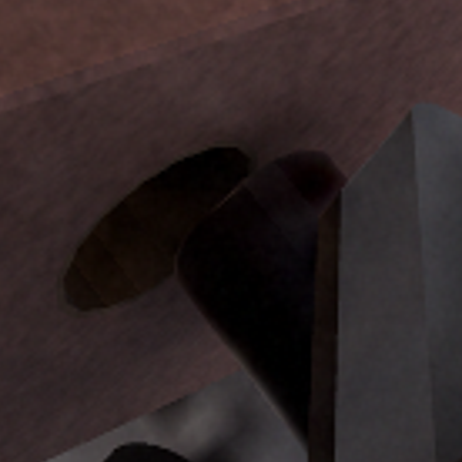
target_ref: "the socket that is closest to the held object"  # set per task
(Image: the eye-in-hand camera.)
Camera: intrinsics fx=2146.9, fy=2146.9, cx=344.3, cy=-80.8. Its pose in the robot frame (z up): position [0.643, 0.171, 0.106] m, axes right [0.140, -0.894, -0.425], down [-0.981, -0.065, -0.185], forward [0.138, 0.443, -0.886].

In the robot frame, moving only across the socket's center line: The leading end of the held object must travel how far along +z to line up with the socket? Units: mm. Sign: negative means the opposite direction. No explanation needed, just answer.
5.8
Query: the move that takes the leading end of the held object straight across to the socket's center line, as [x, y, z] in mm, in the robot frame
[-1.8, 1.5, 5.8]
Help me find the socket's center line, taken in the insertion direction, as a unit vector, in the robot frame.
[0.64, 0.77, 0.00]
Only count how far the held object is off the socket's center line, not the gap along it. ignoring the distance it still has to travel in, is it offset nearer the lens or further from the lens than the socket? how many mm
further from the lens, 4.7 mm
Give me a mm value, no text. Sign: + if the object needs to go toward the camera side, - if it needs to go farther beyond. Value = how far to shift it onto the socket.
4.7
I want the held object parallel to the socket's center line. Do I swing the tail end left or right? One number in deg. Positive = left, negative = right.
-1
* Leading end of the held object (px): (251, 213)
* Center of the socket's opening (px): (158, 230)
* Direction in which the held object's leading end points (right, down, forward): [-0.59, -0.69, 0.42]
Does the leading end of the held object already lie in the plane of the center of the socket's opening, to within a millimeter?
Yes
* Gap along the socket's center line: 0.6 mm
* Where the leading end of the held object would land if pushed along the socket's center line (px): (244, 205)
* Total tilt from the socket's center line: 1°
